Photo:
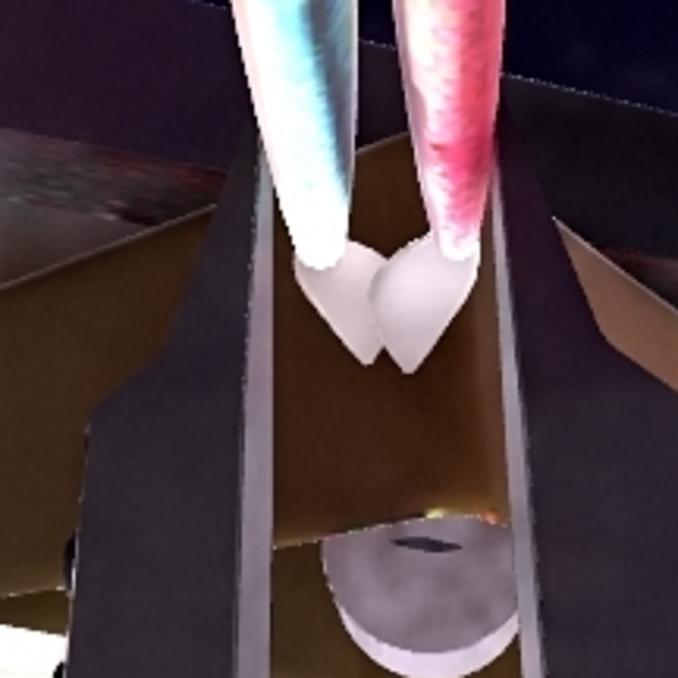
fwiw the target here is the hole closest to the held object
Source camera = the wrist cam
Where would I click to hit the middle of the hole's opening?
(426, 544)
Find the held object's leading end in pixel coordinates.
(388, 368)
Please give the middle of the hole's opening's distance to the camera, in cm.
26.4 cm
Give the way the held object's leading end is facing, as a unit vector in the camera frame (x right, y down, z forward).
[0.09, 0.51, 0.85]
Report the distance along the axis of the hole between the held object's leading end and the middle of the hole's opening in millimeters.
Unclear when looking along the axis: probably 82 to 110 mm. A side view would settle it.
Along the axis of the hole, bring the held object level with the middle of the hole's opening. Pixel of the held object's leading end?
(414, 547)
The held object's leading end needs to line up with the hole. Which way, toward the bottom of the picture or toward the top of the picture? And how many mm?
0 mm
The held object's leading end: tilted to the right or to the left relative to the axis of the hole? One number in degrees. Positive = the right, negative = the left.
-1.5
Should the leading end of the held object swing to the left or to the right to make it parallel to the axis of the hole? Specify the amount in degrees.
Right, 1.5°
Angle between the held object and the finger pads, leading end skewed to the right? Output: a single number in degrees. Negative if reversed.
-0.3
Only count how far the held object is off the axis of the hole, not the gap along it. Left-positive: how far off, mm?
2 mm
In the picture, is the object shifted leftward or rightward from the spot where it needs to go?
It's shifted leftward.
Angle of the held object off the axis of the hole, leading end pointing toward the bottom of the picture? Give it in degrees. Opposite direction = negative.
0.9
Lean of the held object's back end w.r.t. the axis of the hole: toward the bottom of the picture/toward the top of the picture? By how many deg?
Up, 0.9°
